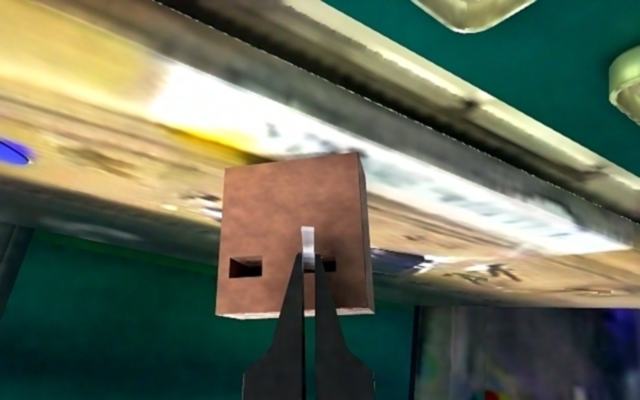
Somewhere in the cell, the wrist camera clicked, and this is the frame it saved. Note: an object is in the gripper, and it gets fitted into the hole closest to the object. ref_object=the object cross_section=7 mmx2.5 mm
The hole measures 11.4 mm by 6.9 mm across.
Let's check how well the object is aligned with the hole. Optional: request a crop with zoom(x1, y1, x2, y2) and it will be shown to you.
zoom(250, 200, 360, 310)
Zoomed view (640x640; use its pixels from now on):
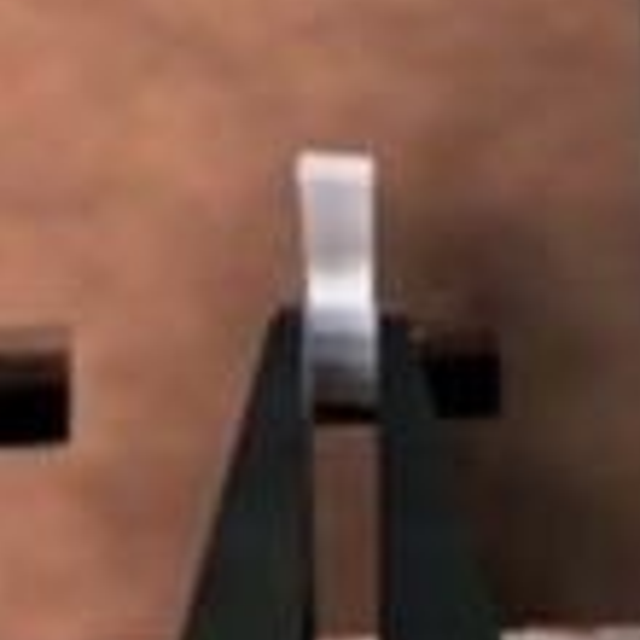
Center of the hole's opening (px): (394, 358)
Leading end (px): (344, 379)
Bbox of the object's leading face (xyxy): [275, 351, 413, 407]
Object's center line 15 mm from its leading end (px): (339, 285)
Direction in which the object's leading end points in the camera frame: [-0.01, 0.43, 0.90]
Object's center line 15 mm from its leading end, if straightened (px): (264, 317)
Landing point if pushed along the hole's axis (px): (364, 395)
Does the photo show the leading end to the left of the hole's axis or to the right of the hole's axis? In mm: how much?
Left, 1.6 mm
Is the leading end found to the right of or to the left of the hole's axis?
Left
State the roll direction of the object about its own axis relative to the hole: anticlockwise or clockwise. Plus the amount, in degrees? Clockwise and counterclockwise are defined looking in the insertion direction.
Clockwise, 5°
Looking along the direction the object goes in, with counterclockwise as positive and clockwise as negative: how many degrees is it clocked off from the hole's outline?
-5°
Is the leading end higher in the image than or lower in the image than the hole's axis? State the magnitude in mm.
Lower, 1.9 mm
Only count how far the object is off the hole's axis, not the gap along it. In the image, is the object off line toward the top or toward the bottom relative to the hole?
Toward the bottom
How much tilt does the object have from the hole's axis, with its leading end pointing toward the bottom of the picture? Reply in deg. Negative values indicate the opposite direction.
5
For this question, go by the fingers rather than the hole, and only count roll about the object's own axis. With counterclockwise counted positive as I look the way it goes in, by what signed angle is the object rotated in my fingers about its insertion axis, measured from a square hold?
-5°
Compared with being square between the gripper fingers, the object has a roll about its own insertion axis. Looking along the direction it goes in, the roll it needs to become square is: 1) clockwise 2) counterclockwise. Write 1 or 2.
2
